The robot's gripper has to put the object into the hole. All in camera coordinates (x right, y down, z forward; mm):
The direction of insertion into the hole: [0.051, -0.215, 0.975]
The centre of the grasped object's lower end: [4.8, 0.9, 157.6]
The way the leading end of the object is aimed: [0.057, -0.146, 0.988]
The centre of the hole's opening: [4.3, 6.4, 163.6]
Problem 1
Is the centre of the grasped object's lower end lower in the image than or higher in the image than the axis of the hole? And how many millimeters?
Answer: Higher, 7 mm
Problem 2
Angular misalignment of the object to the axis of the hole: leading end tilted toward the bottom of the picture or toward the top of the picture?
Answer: Down
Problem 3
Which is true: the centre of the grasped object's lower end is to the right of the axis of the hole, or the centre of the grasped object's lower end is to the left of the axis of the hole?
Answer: Right
